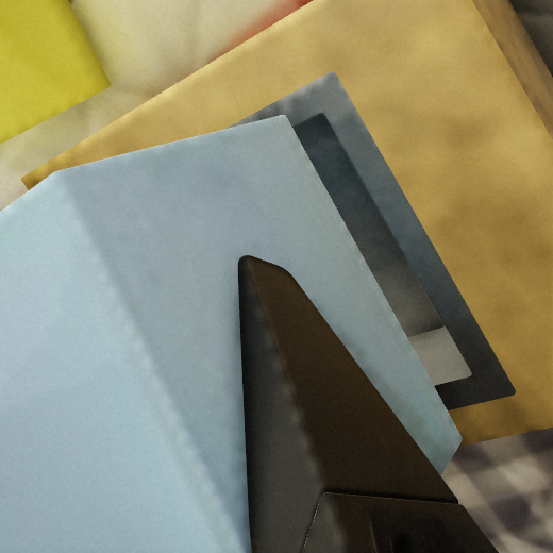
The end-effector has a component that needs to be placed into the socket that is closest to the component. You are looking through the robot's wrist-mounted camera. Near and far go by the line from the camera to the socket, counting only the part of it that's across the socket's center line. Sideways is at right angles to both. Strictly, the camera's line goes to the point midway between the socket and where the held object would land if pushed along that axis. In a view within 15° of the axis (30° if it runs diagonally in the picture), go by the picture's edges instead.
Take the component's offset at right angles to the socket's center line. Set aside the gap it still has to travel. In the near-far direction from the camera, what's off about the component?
It's too near the camera.
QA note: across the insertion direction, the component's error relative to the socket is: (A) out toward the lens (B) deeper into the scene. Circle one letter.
A
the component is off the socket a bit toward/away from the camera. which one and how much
toward, 5 mm
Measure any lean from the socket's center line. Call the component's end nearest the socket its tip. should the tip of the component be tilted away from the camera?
no
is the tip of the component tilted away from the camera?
yes
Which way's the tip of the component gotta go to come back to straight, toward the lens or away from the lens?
Toward
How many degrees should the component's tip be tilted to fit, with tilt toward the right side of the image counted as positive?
-12.4°
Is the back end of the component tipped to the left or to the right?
left
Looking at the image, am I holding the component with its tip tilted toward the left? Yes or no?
No
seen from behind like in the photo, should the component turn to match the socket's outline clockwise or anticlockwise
clockwise
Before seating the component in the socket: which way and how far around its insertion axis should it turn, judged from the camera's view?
clockwise 4.9°
